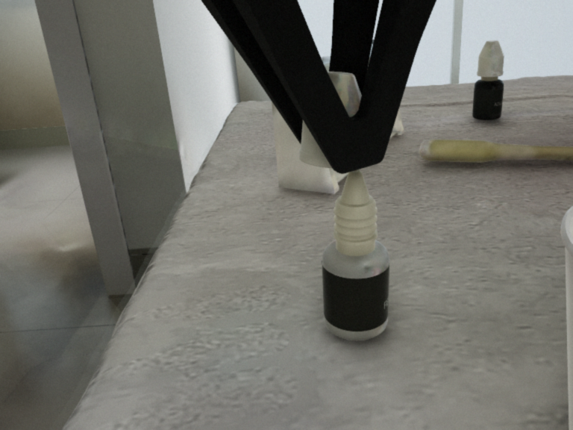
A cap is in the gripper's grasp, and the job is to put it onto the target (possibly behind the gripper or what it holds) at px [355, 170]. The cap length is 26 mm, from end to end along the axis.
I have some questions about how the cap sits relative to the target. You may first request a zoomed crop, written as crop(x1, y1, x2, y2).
crop(250, 20, 410, 180)
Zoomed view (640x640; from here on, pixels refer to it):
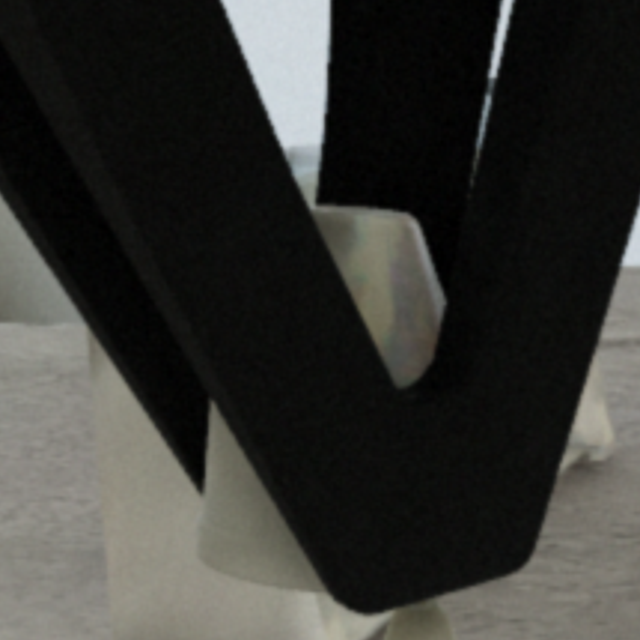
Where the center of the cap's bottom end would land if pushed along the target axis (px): (323, 610)
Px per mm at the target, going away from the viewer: 4.3
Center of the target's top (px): (419, 602)
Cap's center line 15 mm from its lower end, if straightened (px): (314, 364)
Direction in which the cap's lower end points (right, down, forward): [-0.06, 0.94, 0.33]
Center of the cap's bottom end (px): (321, 562)
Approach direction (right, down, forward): [0.07, 0.92, 0.40]
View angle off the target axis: 71°

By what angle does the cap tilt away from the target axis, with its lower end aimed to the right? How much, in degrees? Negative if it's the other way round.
-7

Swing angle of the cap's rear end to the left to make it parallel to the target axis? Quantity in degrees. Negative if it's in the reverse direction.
7

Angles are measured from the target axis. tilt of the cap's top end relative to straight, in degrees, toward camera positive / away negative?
-5°
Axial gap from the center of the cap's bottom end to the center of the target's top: 3.8 mm

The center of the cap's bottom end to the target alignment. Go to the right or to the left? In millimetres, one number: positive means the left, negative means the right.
-7.3

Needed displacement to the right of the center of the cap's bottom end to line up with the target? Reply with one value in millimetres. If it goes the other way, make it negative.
7.3
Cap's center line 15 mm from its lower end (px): (340, 362)
